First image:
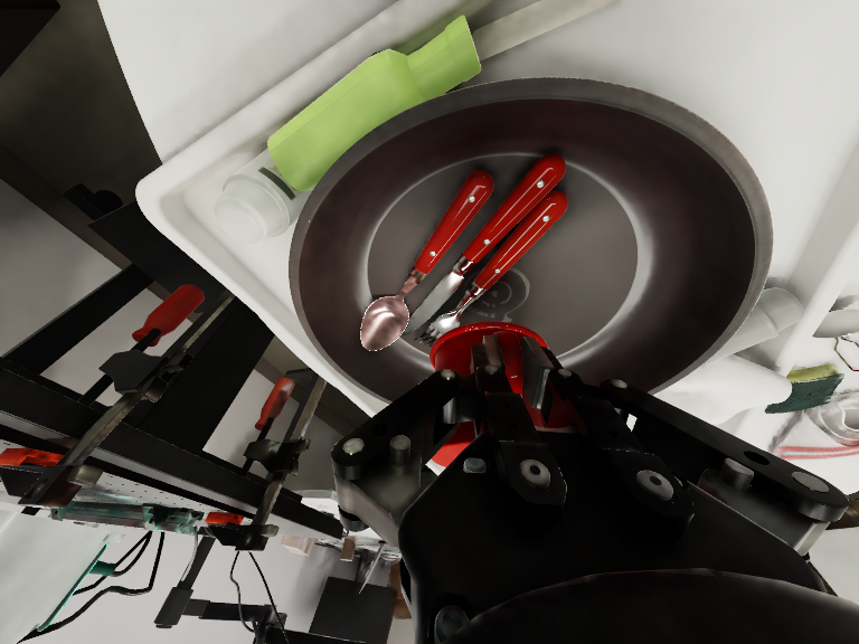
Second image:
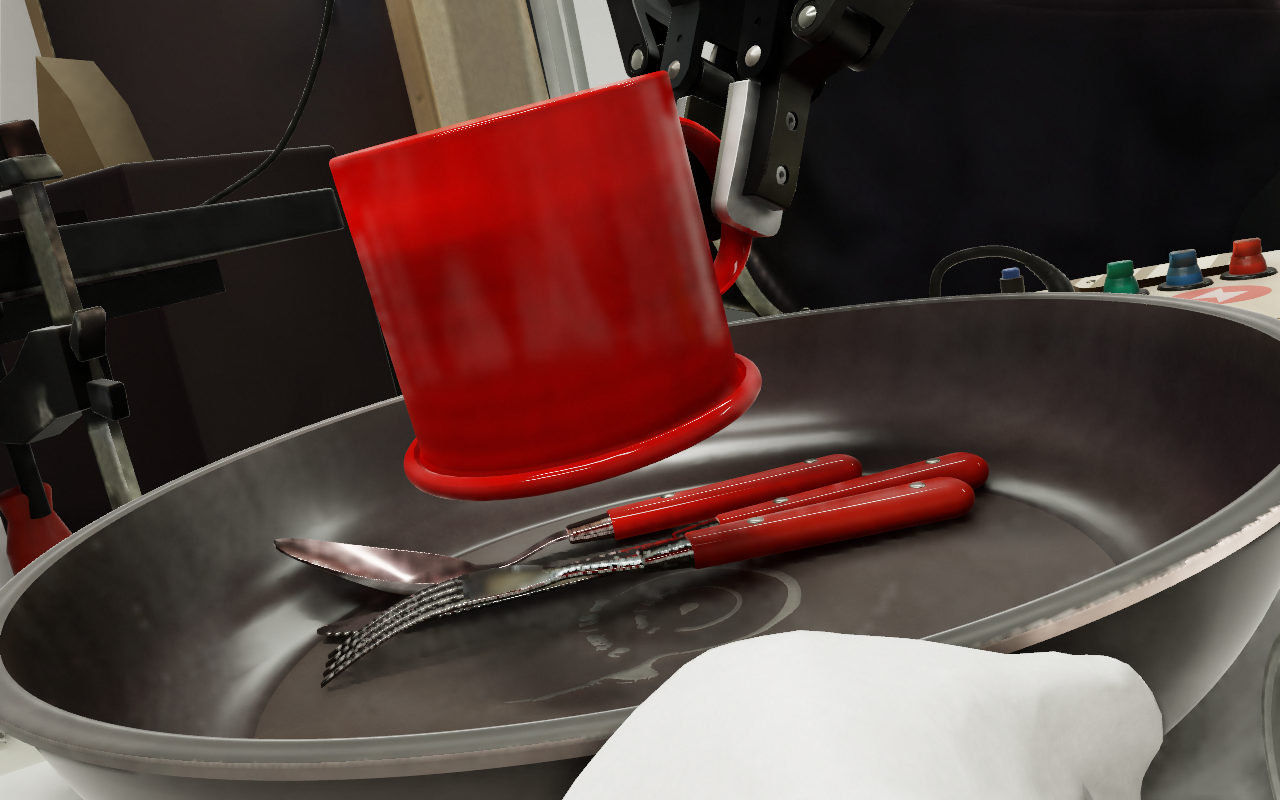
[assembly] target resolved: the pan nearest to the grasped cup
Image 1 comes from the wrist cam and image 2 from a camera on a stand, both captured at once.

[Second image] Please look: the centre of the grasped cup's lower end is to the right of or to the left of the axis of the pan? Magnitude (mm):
Left, 12.8 mm
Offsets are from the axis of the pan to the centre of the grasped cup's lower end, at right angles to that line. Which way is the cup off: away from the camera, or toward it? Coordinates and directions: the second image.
toward
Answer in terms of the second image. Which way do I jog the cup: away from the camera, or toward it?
away
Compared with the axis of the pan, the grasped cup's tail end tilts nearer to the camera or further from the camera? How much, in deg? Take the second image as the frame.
Nearer, 5 degrees
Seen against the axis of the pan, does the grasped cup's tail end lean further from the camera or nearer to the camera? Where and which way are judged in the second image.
Nearer
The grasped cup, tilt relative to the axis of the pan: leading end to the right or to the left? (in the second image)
Right
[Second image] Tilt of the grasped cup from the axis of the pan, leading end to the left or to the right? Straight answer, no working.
Right
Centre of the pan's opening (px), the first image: (493, 338)
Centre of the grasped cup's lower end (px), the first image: (487, 355)
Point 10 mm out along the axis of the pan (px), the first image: (493, 348)
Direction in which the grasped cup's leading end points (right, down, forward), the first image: [0.08, -0.78, 0.61]
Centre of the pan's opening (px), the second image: (638, 431)
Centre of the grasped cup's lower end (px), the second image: (586, 426)
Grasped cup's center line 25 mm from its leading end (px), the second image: (560, 333)
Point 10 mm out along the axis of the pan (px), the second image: (630, 394)
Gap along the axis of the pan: 5.4 mm
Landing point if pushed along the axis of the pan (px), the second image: (590, 446)
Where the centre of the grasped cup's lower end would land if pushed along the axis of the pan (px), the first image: (487, 349)
